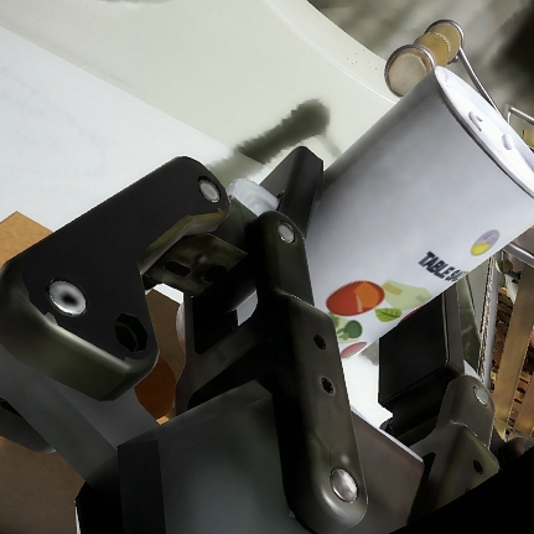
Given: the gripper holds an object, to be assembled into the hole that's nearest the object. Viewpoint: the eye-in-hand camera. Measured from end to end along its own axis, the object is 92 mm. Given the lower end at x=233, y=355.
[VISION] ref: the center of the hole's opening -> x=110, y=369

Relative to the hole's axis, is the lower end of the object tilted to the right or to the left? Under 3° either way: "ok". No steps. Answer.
left
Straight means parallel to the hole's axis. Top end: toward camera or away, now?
toward
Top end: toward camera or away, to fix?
away
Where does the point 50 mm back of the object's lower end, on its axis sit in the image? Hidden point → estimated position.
x=361, y=246
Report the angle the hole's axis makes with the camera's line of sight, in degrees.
51°
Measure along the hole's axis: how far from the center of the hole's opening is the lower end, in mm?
23.3 mm
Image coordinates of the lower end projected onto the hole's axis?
x=139, y=310
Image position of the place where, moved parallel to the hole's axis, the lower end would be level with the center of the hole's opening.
x=200, y=411
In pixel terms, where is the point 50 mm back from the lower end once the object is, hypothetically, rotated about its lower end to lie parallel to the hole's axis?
x=320, y=212
